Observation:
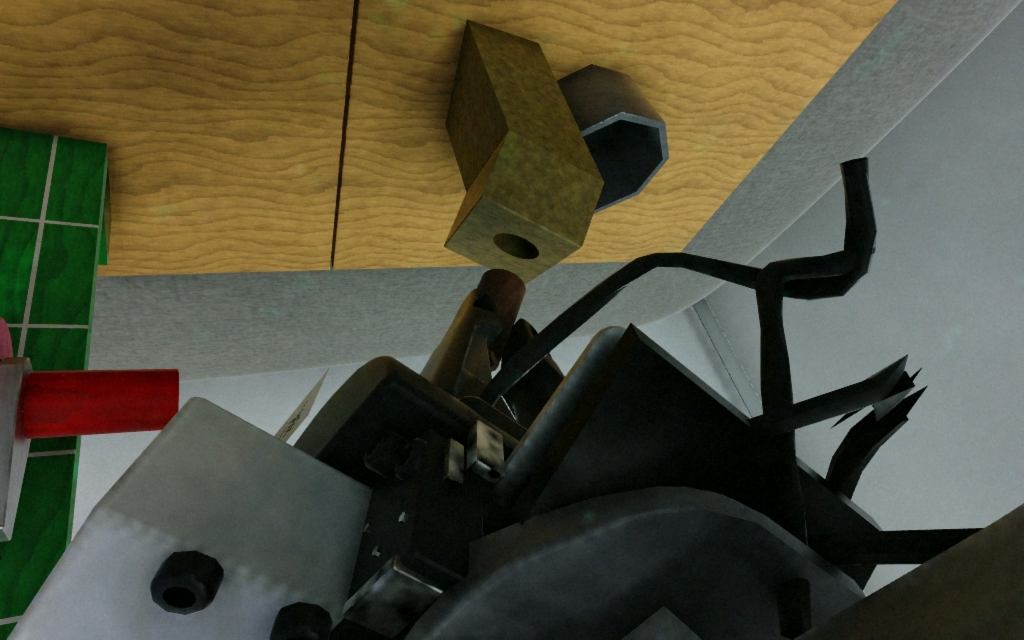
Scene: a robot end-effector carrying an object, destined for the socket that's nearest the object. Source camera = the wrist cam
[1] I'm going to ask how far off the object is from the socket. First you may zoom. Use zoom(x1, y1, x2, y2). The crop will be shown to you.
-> zoom(450, 190, 580, 320)
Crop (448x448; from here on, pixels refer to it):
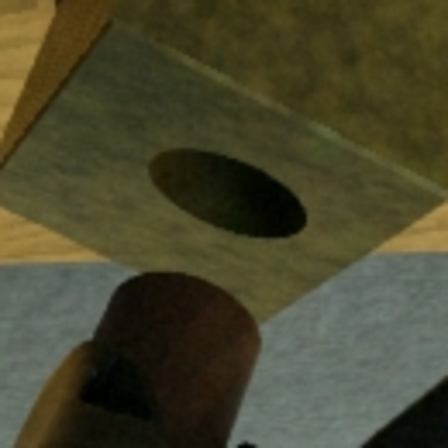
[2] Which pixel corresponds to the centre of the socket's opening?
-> [227, 195]
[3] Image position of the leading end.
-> [185, 328]
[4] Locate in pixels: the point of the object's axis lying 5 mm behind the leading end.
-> [169, 366]
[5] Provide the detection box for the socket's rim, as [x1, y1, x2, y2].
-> [149, 149, 307, 238]
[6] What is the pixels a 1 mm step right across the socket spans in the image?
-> 10.2
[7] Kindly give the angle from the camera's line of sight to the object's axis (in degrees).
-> 49 deg
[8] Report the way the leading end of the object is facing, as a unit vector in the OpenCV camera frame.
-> [0.28, -0.74, 0.61]
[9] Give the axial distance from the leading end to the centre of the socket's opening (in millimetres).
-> 16.6 mm
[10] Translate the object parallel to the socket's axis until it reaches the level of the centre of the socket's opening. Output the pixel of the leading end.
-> [243, 176]
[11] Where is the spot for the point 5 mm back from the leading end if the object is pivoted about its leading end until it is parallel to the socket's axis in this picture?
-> [167, 375]
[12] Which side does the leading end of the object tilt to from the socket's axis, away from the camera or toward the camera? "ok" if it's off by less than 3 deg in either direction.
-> Away
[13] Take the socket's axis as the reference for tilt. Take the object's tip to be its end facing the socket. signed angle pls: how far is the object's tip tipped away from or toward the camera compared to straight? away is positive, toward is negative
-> +20°
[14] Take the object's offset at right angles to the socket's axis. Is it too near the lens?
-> Yes
